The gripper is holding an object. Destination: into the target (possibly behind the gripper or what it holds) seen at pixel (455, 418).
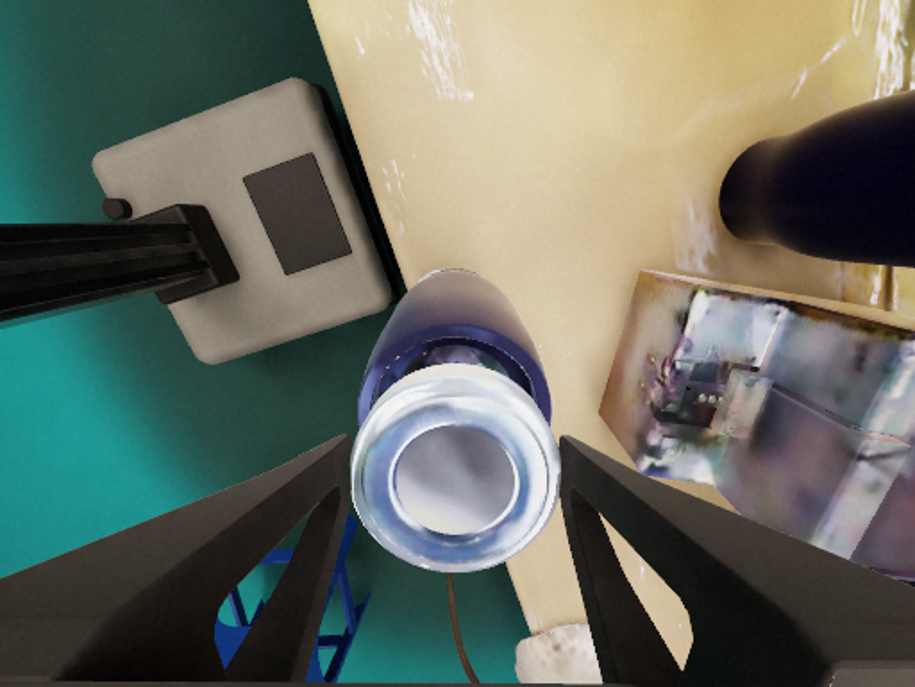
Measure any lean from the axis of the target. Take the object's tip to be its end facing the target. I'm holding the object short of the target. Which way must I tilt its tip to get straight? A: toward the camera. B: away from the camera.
A
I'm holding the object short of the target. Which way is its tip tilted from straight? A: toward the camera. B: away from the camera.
B
